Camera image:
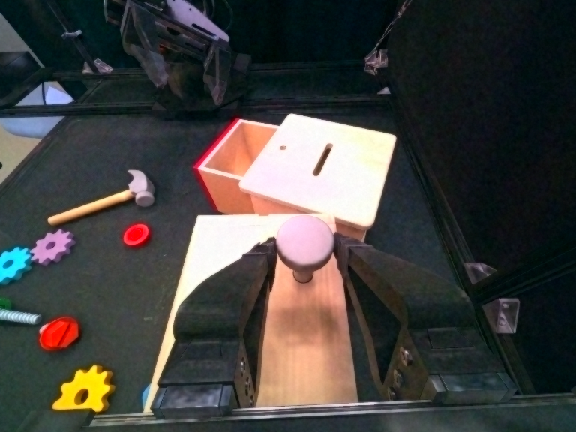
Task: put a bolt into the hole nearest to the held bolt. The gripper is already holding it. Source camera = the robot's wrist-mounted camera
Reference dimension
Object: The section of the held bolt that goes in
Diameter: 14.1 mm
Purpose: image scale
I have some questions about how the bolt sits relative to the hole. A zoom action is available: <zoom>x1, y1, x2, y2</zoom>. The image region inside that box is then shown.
<zoom>260, 220, 360, 320</zoom>
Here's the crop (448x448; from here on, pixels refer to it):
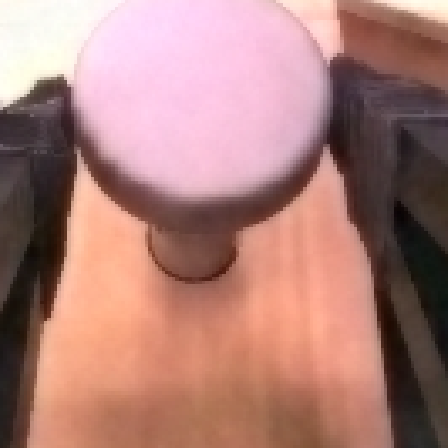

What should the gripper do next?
Move the bolt 0.0017 m away from the camera. Then guide it straight in.

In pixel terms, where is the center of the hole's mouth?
(193, 236)

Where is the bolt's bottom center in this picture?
(192, 240)

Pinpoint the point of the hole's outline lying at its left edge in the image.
(146, 234)

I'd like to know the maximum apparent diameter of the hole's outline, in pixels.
95

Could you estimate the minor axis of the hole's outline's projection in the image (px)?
89

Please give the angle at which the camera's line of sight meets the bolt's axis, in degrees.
21

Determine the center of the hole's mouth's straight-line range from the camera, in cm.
19.2 cm

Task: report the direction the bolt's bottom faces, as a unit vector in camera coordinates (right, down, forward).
[0.03, 0.56, 0.82]

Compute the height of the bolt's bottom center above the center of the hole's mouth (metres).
0.0023

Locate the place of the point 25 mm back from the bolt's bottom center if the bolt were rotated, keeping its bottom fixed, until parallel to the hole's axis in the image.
(193, 177)

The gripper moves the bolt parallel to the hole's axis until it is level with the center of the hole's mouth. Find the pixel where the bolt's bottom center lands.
(192, 245)
